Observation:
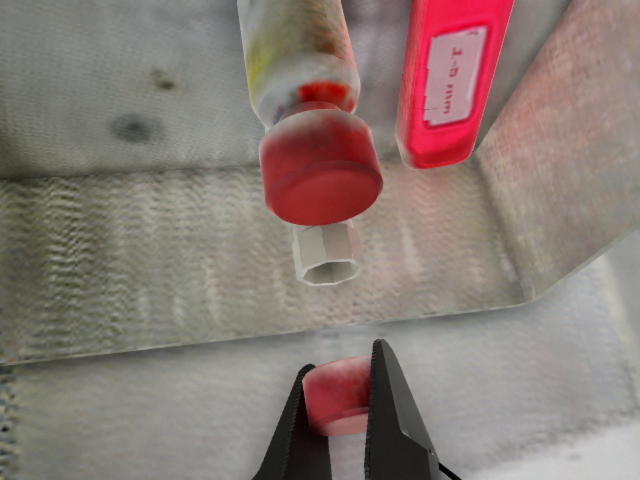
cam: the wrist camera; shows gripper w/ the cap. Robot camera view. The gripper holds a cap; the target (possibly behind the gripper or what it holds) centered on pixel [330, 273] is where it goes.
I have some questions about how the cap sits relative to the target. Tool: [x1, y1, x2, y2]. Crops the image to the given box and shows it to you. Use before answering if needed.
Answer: [220, 180, 520, 480]
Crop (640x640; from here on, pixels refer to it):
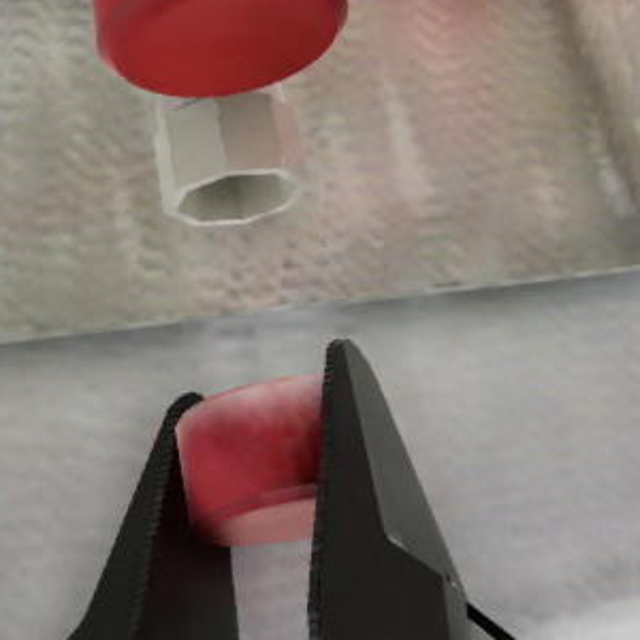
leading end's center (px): (271, 408)
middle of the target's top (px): (236, 198)
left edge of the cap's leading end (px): (175, 427)
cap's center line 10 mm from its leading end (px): (288, 494)
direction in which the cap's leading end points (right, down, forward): [-0.16, -0.85, 0.51]
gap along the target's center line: 24.2 mm
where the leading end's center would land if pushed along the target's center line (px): (238, 218)

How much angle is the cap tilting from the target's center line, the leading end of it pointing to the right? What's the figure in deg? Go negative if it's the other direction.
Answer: -1

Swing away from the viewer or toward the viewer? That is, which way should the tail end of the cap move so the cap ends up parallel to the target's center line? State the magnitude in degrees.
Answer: 5° away

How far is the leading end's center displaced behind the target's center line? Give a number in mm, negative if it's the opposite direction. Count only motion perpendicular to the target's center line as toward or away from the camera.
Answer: 6.6

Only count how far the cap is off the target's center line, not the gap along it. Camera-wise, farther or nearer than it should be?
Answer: Farther
